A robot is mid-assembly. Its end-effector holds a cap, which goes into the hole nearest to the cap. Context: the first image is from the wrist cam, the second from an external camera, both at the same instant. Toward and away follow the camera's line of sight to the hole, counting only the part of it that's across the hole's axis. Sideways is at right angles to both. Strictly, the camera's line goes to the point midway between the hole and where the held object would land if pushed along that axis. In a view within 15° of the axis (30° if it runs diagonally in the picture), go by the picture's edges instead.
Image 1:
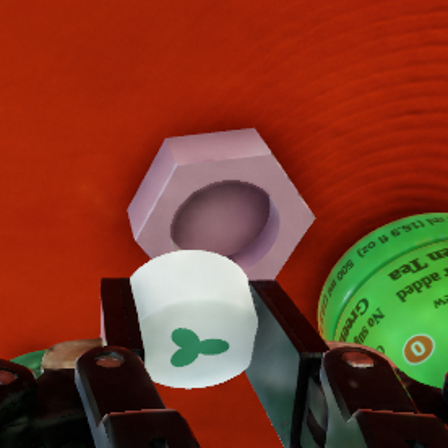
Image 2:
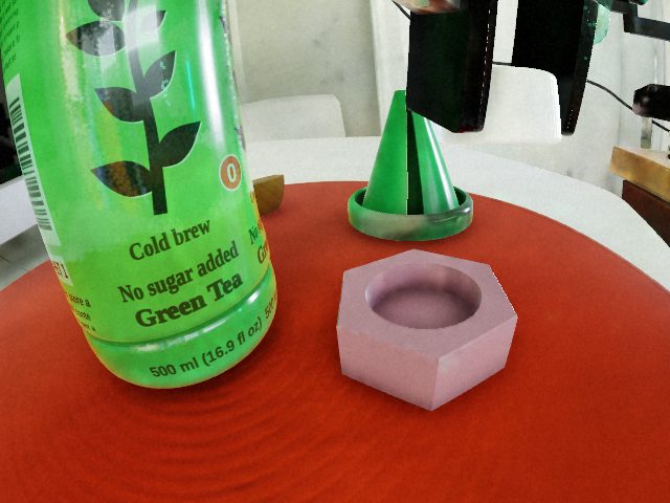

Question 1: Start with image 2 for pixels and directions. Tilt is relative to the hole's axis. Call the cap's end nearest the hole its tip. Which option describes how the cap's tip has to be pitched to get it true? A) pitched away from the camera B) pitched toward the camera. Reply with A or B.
A
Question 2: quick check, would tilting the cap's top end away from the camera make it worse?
yes
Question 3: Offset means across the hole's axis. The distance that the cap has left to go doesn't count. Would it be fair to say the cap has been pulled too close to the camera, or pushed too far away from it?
pushed
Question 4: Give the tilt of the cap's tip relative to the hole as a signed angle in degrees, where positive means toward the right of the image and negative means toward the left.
+4°
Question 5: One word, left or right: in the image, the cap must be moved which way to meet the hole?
left
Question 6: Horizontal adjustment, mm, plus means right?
-18.1 mm
